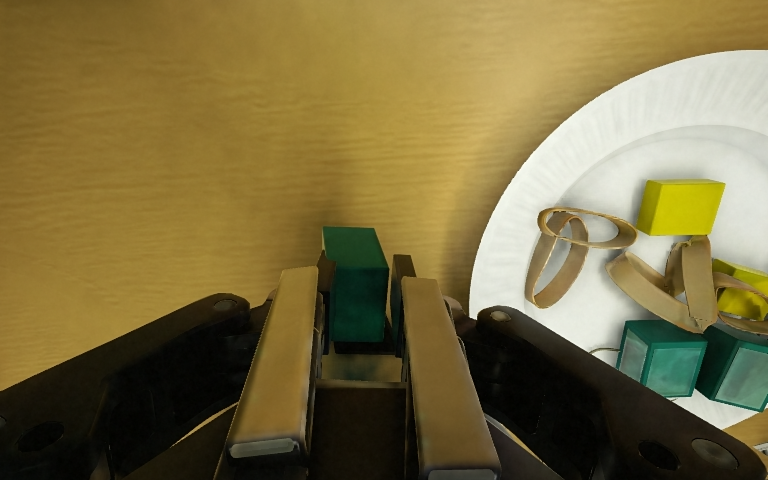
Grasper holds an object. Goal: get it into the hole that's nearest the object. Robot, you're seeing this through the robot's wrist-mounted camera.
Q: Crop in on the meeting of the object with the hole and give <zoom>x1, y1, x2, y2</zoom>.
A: <zoom>230, 160, 450, 380</zoom>
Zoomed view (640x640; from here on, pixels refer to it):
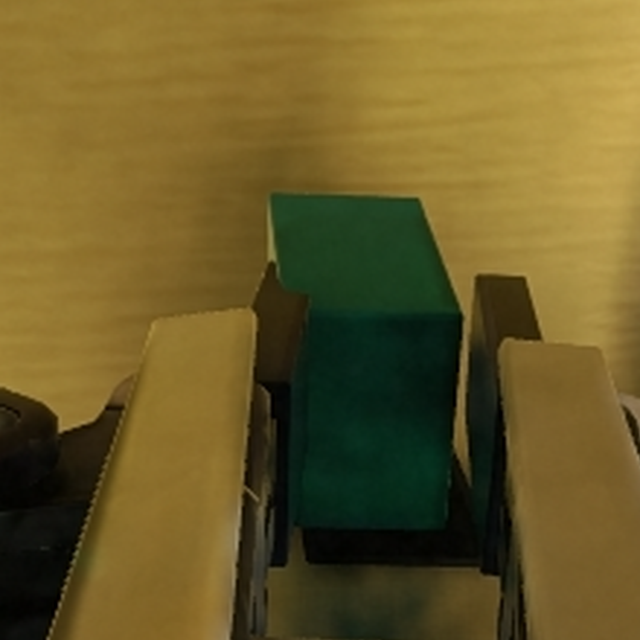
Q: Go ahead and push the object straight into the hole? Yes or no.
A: No. Tilt the object's tail end 10° to the far side, pivoting on its leading end. Shift the object 5 mm right and 1 mm to the near side. Then push it straight in.
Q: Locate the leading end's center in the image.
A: x=351, y=454
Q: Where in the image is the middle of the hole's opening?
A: x=383, y=490
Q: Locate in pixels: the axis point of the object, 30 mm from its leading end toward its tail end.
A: x=350, y=278
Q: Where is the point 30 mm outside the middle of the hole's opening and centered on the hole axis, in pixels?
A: x=389, y=301
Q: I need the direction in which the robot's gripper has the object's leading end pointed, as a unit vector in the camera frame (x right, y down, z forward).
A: [-0.04, 0.87, 0.49]
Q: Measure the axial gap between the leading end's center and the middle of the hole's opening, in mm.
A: 5 mm
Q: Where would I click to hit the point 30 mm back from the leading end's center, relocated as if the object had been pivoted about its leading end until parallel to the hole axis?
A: x=354, y=261
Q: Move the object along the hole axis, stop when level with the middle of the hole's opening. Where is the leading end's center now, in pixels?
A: x=350, y=487
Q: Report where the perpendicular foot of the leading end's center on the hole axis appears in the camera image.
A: x=384, y=457
